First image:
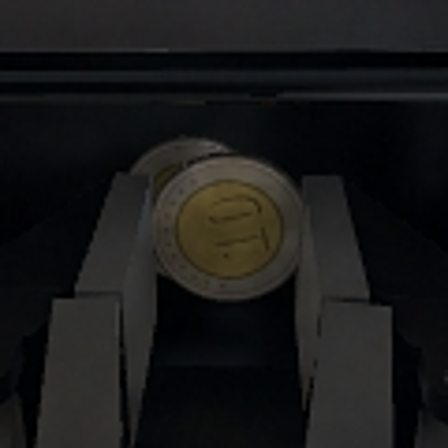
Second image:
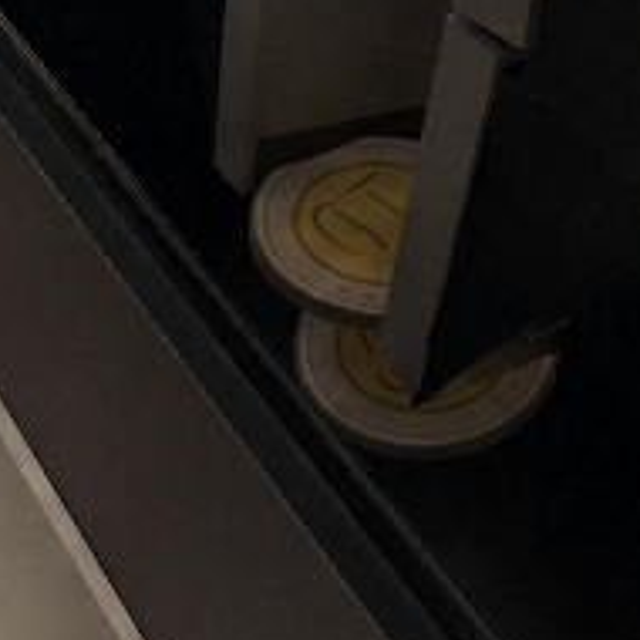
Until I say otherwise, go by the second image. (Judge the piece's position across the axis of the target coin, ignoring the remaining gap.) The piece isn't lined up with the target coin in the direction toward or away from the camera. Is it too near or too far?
Too far
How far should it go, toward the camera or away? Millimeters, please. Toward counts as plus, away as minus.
+6.2 mm
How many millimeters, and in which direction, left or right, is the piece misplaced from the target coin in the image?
3.3 mm, left
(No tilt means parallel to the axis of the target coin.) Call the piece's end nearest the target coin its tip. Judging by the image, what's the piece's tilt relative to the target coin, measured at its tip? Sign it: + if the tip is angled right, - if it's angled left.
-10°
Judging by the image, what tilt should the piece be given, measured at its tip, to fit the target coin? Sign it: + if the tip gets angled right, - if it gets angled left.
10°
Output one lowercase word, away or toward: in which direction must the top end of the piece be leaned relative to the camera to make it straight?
toward
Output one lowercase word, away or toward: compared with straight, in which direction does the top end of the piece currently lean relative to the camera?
away
